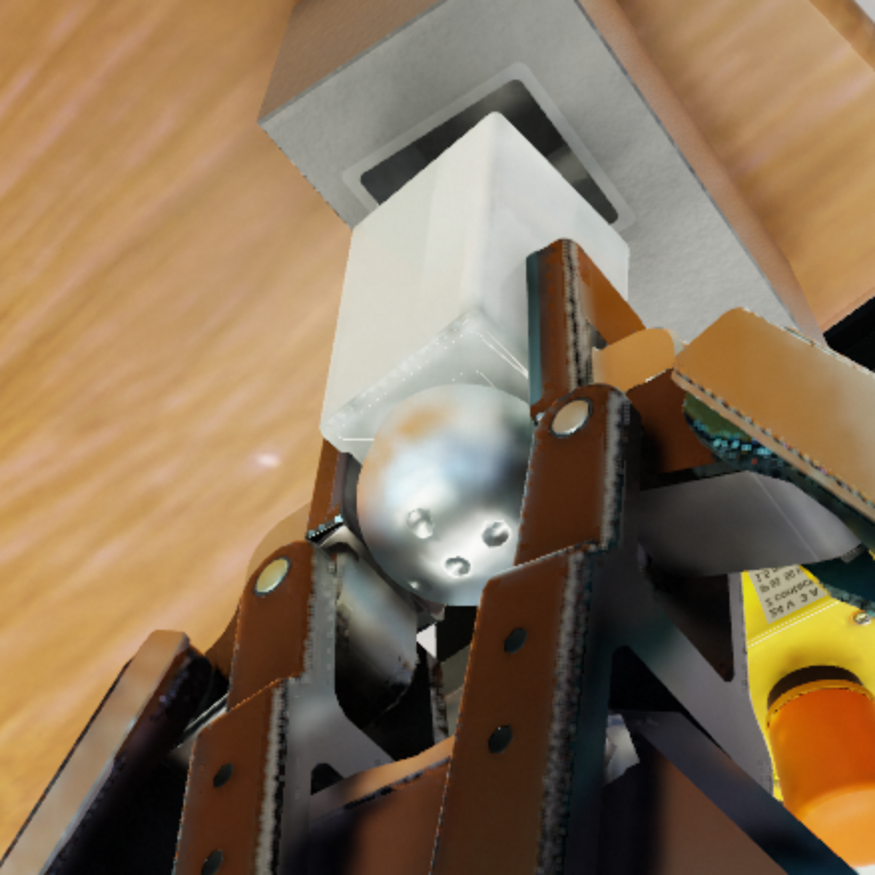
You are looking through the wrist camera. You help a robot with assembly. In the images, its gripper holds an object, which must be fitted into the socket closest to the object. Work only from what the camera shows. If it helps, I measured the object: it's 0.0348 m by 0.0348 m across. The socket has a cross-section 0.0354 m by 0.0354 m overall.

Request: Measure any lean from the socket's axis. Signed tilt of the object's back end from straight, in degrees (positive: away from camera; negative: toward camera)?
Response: -4.6°
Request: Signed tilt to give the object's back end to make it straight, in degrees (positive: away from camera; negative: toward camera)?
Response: +4.6°
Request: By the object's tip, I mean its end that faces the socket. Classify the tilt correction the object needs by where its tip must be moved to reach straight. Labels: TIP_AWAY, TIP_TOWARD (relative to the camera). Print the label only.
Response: TIP_TOWARD
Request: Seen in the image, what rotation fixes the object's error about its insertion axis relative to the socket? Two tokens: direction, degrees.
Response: clockwise 8.6
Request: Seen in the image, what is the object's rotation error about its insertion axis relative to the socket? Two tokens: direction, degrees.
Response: anticlockwise 8.6
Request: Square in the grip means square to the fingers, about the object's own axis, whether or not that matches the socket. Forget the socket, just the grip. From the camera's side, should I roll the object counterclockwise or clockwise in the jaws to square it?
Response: clockwise
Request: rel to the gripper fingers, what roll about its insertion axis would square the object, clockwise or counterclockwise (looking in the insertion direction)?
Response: clockwise
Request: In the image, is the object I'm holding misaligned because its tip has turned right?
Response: Yes
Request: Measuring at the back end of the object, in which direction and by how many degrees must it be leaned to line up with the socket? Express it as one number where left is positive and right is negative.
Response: -4.4°
